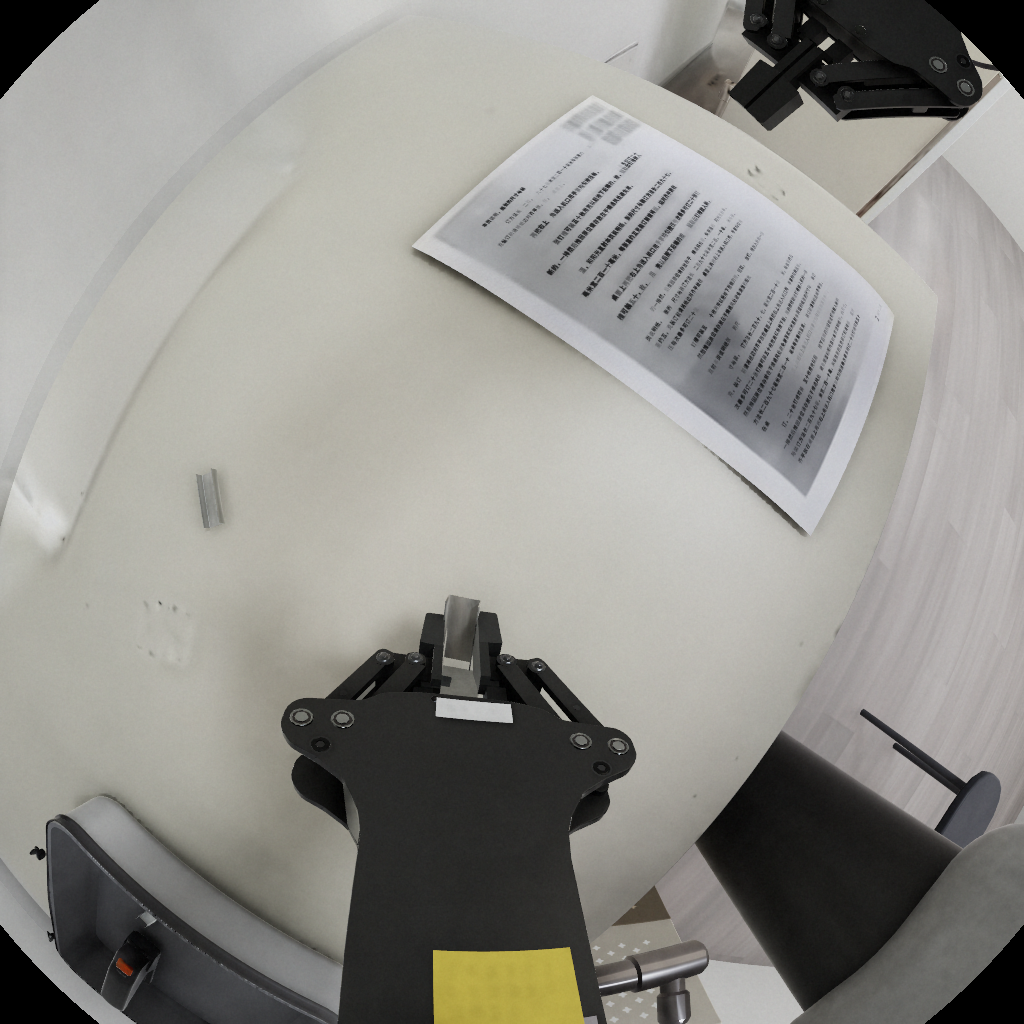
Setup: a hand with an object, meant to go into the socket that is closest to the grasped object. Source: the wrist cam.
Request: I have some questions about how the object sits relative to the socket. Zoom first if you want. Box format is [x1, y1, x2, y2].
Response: [380, 590, 540, 750]
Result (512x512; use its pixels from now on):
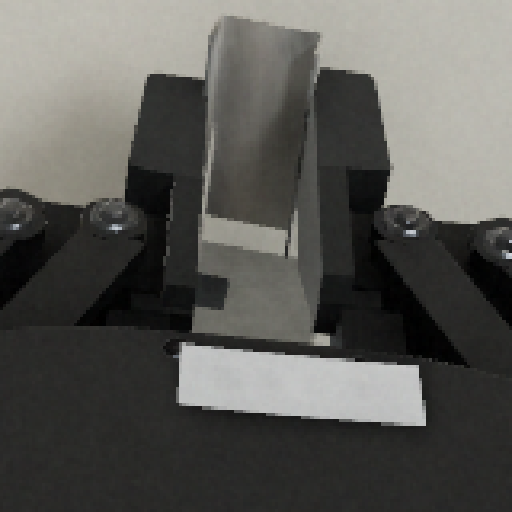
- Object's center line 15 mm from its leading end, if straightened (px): (255, 129)
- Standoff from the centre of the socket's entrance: 9.7 mm
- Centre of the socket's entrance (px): (174, 284)
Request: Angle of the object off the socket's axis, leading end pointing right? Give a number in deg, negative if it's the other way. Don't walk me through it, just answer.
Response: 0
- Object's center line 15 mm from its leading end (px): (255, 129)
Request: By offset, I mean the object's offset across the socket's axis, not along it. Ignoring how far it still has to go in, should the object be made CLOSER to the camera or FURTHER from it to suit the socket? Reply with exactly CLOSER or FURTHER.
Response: FURTHER
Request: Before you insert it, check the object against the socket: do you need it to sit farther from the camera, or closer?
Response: Farther
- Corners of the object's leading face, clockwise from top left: (196, 210), (295, 230), (287, 258), (185, 237)
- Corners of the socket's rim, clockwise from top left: (128, 259), (231, 279), (222, 311), (116, 290)
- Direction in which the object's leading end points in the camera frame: [-0.16, 0.96, 0.23]
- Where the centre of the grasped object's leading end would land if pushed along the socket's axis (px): (232, 297)
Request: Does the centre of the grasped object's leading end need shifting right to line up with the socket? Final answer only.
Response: No
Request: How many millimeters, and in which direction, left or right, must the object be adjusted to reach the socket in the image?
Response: 7.4 mm, left
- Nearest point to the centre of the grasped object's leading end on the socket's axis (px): (181, 221)
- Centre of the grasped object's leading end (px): (241, 234)
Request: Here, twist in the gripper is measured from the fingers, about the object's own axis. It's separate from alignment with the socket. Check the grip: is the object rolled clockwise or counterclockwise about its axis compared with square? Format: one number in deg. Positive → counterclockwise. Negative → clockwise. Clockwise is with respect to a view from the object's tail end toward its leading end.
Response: -10
